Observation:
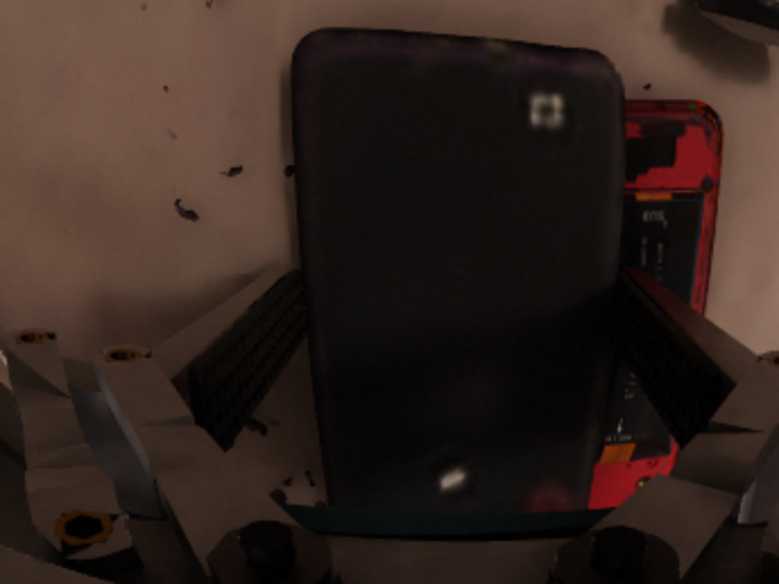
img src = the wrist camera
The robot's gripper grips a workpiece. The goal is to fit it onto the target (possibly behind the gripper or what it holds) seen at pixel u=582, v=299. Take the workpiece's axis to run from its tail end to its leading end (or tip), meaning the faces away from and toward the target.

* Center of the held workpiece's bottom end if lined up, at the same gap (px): [588, 315]
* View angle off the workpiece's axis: 29.5 degrees
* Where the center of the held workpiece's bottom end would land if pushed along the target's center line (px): [457, 331]
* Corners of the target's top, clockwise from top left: [449, 110], [720, 110], [682, 439], [452, 452]
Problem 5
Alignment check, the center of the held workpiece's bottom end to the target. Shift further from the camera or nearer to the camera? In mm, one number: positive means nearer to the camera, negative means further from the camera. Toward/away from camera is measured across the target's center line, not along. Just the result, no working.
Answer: 2
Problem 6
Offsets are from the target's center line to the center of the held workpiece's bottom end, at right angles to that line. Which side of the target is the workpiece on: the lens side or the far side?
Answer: the far side
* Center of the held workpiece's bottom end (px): [456, 349]
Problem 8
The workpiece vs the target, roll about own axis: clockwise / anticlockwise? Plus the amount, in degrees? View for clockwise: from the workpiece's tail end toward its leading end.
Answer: 0.6 degrees clockwise
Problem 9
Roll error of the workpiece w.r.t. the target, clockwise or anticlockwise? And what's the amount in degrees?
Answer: 0.6 degrees clockwise
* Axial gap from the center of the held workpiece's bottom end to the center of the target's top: 10 mm
